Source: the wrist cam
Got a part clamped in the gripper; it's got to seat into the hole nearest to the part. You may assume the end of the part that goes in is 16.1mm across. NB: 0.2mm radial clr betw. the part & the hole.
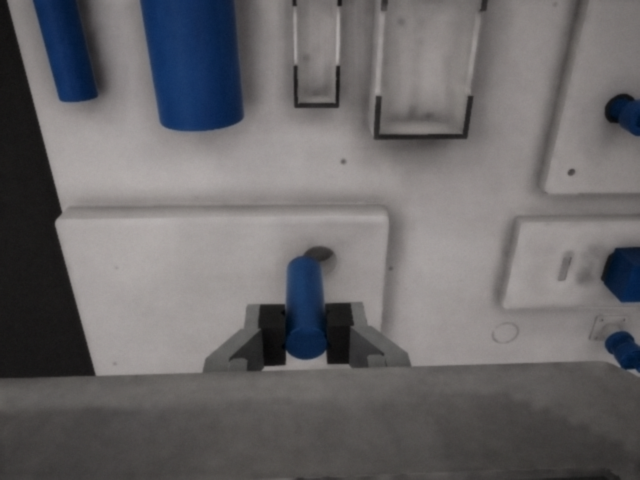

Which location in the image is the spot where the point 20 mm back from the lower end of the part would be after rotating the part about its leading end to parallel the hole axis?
[304, 296]

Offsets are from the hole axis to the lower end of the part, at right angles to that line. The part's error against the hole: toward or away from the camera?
Toward

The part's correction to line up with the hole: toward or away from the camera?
Away

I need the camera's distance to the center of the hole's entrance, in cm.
24.8 cm

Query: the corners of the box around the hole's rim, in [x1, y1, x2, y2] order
[301, 246, 336, 276]

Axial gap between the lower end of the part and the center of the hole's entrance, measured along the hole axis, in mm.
12.8 mm

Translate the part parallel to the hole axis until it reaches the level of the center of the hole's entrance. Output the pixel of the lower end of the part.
[303, 255]

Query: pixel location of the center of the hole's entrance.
[319, 261]

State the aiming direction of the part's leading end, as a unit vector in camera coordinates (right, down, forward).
[-0.05, -0.50, 0.86]

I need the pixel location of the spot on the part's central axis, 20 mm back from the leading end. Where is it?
[305, 296]
